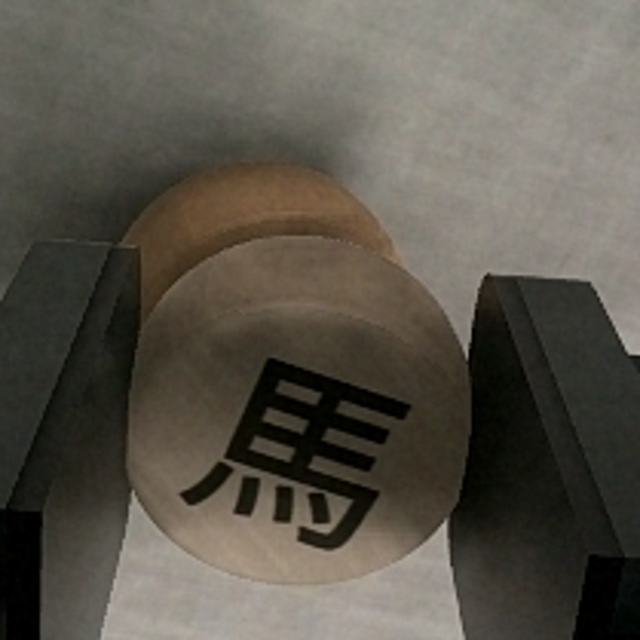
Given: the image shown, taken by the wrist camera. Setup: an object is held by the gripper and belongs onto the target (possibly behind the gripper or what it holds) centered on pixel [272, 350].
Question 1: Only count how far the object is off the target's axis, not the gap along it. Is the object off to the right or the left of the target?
It's off to the right.
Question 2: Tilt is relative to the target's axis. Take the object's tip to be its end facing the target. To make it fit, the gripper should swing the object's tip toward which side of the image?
Left
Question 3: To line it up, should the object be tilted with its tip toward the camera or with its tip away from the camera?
Tilt it 7° with its tip toward the camera.
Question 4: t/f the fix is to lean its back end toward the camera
false
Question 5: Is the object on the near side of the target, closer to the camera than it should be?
Yes
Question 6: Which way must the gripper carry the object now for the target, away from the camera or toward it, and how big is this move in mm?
Away from the camera, 2.4 mm.
